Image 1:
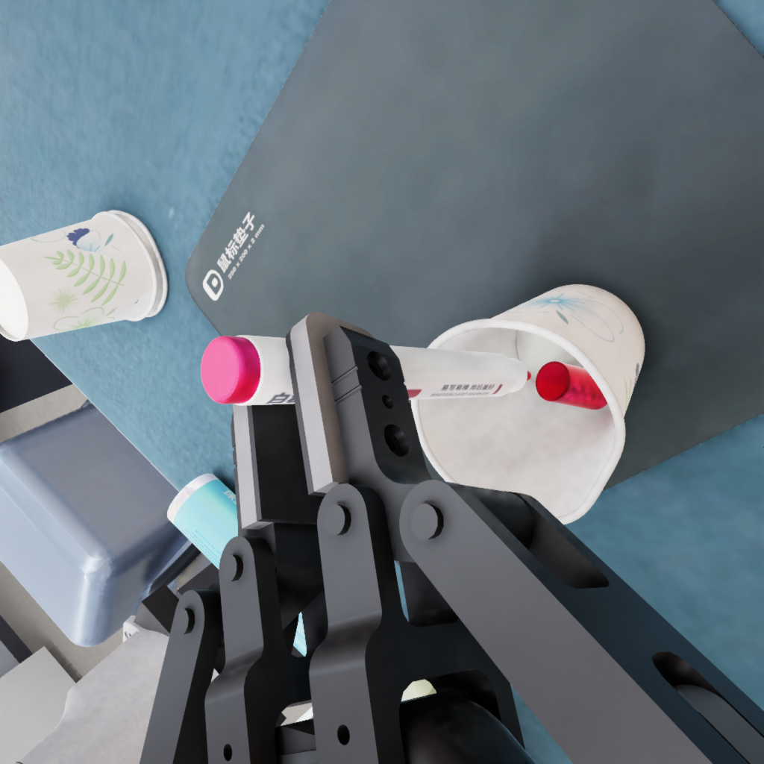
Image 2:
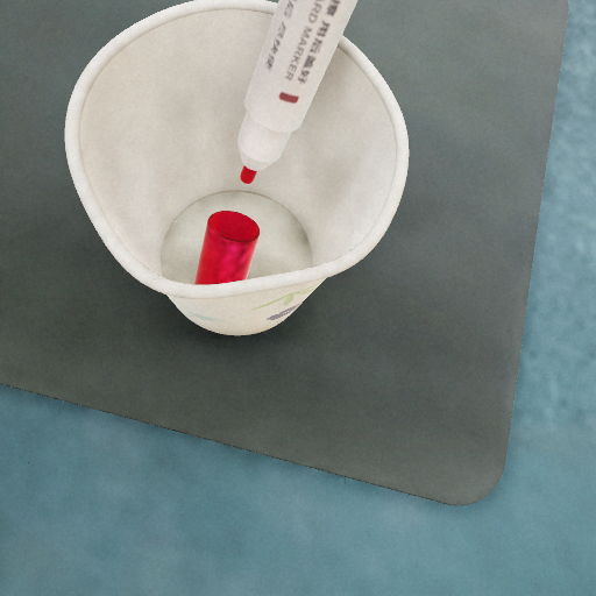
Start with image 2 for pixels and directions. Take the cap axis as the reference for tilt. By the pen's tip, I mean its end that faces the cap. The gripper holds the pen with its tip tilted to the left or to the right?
The tip is tilted to the left.
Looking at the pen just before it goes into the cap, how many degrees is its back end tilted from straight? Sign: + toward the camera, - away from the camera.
+13°
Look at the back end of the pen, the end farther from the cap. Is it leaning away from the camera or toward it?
Toward it
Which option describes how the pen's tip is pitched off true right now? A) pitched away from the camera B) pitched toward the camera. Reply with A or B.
A
